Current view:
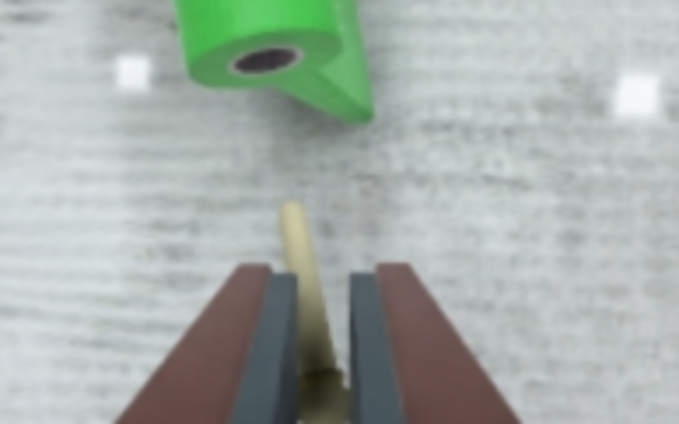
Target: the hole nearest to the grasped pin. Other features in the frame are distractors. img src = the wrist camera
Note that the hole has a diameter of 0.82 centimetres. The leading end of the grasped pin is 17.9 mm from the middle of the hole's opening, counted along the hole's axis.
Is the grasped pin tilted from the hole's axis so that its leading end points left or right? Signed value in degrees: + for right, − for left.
1
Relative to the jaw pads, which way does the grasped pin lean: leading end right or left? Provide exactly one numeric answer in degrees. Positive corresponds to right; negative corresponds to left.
-10
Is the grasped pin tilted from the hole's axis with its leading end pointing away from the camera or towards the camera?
away
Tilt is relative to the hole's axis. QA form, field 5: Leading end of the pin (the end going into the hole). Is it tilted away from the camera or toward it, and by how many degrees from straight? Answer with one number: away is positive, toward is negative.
13°
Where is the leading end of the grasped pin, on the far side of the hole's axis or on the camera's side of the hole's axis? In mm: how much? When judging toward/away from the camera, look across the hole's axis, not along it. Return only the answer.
2 mm to the far side
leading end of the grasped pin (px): [290, 204]
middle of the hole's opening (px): [265, 61]
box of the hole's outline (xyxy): [234, 48, 297, 73]
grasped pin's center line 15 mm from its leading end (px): [309, 315]
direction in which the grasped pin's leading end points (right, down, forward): [-0.16, -0.97, 0.18]
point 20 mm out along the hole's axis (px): [293, 218]
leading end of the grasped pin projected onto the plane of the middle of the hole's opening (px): [265, 66]
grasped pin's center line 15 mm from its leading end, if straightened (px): [311, 319]
